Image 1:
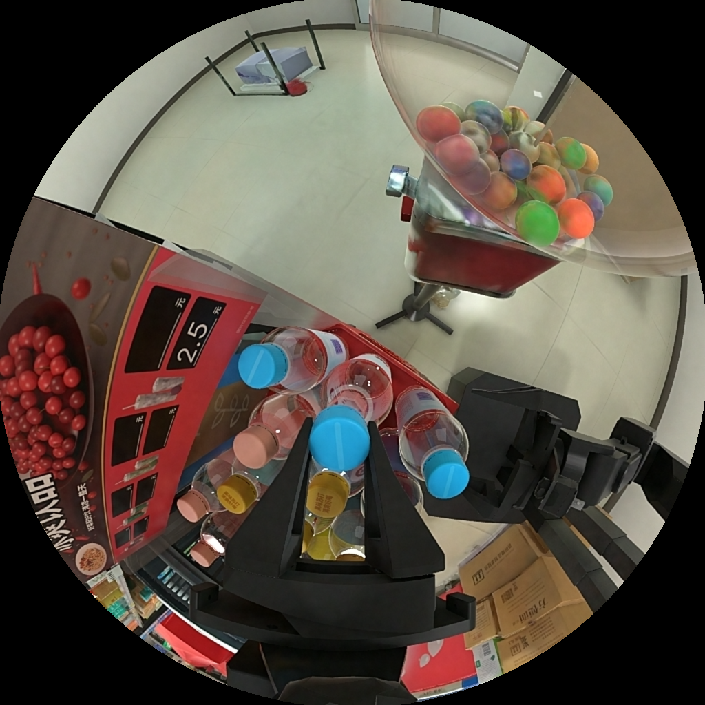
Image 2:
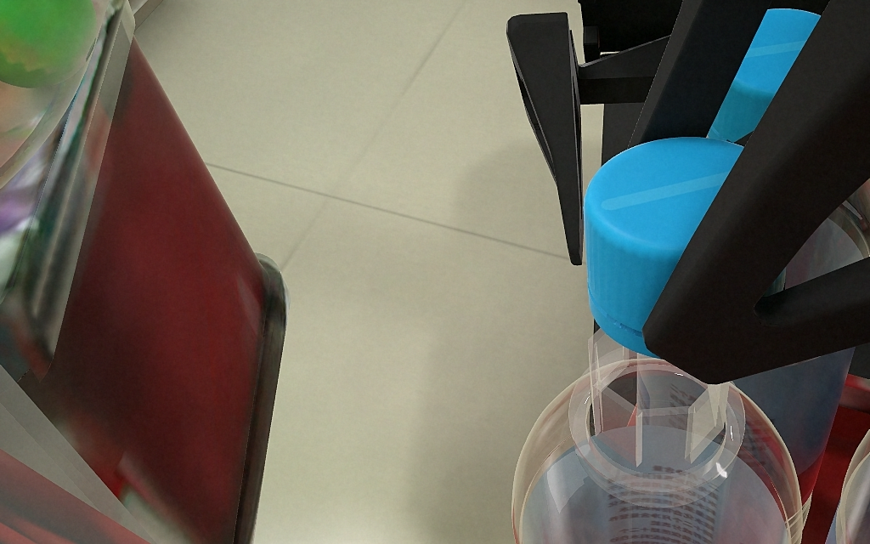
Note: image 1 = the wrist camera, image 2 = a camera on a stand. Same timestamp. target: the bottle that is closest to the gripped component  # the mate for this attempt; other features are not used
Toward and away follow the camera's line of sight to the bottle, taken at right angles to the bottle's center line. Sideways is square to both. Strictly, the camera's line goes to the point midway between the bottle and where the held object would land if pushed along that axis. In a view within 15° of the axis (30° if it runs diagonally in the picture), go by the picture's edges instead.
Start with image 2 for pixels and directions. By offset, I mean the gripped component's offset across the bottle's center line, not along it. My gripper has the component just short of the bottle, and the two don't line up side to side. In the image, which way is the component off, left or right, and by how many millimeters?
Right, 3.8 mm
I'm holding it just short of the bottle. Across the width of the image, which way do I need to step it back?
To the left.
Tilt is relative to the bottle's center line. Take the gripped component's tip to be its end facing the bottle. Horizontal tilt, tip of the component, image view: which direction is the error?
Right
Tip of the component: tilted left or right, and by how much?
Right by 2°
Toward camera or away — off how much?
1.1 mm away from the camera.
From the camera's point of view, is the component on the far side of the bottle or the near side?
The far side
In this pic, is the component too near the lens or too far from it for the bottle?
Too far
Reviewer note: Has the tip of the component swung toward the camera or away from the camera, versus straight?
The tip has swung 11° toward the camera.
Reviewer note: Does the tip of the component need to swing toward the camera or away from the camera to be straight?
The tip needs to swing 11° away from the camera.
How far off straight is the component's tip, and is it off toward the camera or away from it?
11°, toward the camera
